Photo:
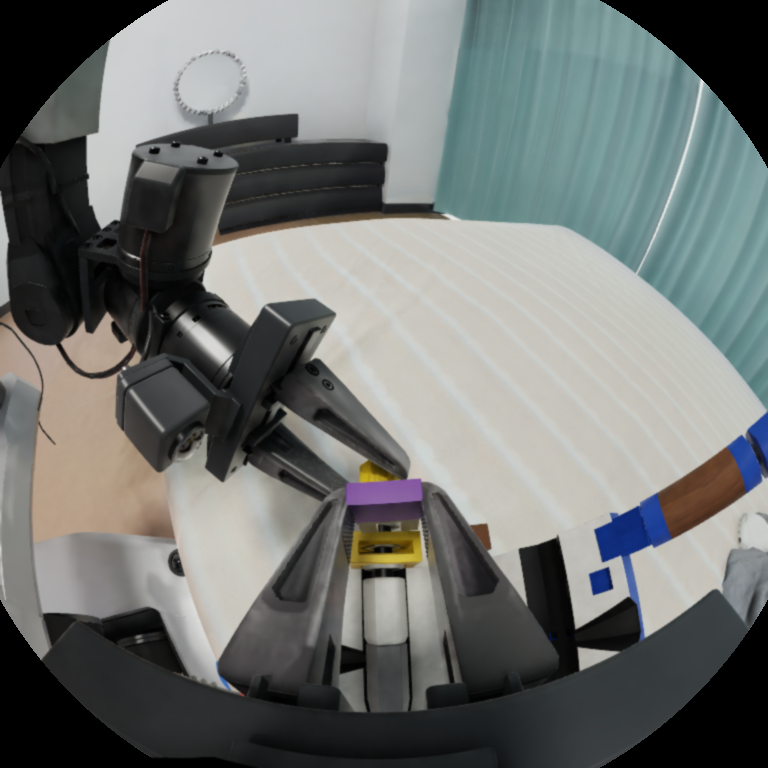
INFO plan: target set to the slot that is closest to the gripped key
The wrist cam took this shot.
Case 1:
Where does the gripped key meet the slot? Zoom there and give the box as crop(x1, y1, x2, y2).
crop(360, 480, 460, 580)
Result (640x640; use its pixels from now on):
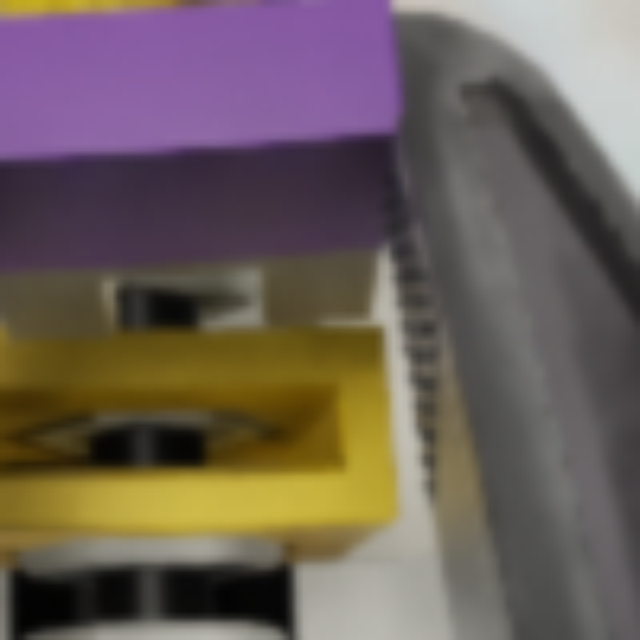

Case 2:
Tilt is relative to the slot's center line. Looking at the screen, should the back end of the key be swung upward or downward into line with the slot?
downward

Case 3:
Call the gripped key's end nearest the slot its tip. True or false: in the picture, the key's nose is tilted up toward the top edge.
False

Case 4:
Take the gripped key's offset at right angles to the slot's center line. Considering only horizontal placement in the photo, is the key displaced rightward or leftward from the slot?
It's displaced rightward.

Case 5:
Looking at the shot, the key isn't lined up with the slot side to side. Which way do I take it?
Left

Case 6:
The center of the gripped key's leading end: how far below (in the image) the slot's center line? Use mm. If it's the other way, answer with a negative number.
-6.7

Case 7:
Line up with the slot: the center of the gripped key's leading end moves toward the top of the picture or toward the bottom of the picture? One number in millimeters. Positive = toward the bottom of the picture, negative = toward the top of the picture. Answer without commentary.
6.7

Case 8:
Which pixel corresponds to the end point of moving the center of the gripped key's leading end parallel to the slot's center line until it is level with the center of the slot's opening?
(178, 343)

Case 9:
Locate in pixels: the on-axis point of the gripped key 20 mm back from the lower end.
(176, 226)

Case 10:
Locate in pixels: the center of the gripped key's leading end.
(191, 319)

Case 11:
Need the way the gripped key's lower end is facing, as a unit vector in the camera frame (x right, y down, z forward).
[0.06, 0.69, 0.72]

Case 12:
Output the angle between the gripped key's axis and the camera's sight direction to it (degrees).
16.5

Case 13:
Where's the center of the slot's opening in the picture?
(168, 432)

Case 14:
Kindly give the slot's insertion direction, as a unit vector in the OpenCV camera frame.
[-0.10, 0.66, 0.74]

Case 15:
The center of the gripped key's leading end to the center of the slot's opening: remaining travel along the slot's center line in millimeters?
Can't tell exactly from nearly end-on: about 0 to 10 mm. A look from the side would settle it.
